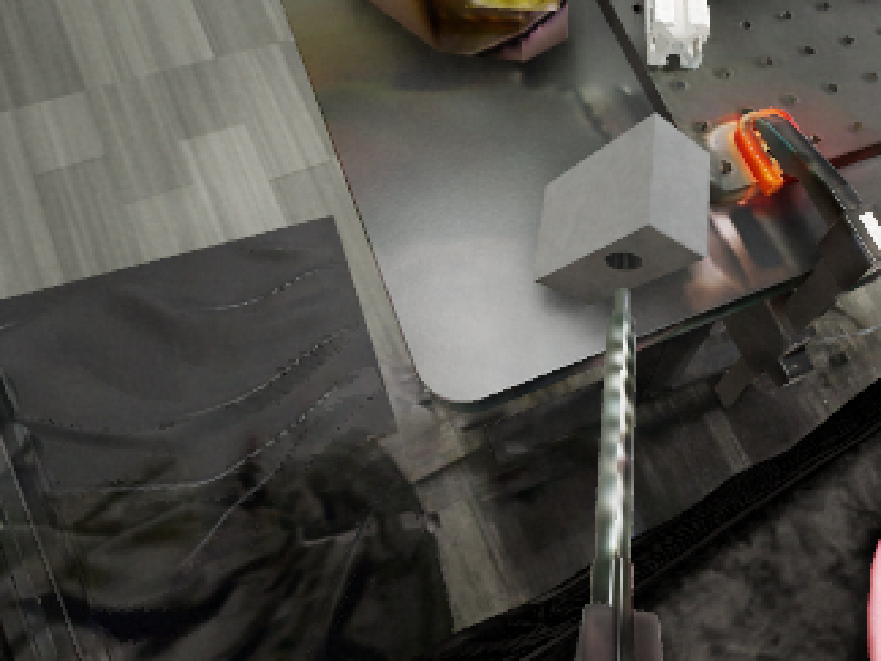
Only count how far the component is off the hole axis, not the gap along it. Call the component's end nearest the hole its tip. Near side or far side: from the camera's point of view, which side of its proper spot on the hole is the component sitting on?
Near side
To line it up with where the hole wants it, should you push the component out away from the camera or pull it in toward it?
Push out
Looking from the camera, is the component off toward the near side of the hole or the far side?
Near side
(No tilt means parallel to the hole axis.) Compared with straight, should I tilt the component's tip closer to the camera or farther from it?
Closer to the camera.
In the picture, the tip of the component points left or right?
left
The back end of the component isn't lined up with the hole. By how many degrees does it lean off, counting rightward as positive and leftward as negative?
+1.6°
